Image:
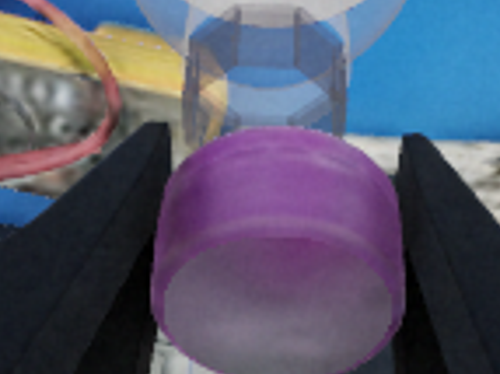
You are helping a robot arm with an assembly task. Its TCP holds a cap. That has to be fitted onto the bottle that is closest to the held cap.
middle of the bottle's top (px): (264, 123)
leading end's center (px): (279, 216)
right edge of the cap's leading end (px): (398, 217)
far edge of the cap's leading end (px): (277, 294)
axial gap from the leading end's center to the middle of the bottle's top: 17.5 mm
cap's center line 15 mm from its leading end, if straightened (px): (279, 310)
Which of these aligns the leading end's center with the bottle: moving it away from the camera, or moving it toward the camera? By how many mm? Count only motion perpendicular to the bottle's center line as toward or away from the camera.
toward, 0.3 mm
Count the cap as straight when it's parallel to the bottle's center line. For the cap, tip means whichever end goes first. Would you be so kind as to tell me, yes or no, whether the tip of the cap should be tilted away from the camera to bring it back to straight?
No
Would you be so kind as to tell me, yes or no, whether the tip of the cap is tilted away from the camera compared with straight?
Yes
